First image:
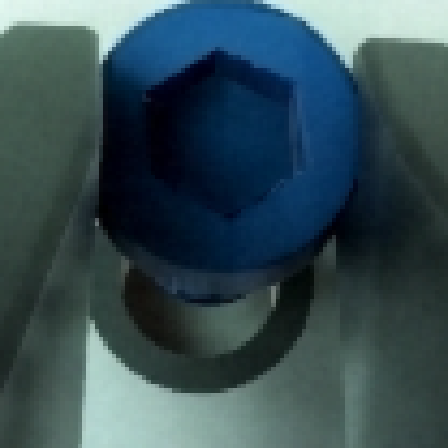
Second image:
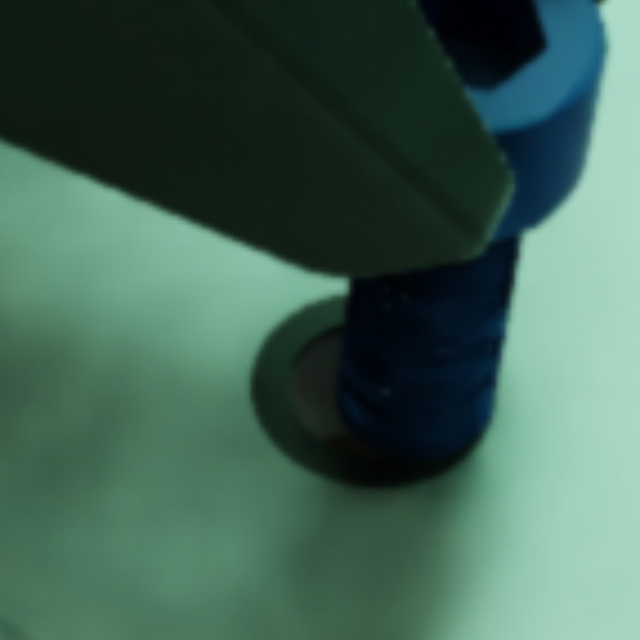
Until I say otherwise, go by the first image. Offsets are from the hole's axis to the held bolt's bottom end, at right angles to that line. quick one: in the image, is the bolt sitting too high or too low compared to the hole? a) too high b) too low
a
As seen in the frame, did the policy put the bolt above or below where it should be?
Above
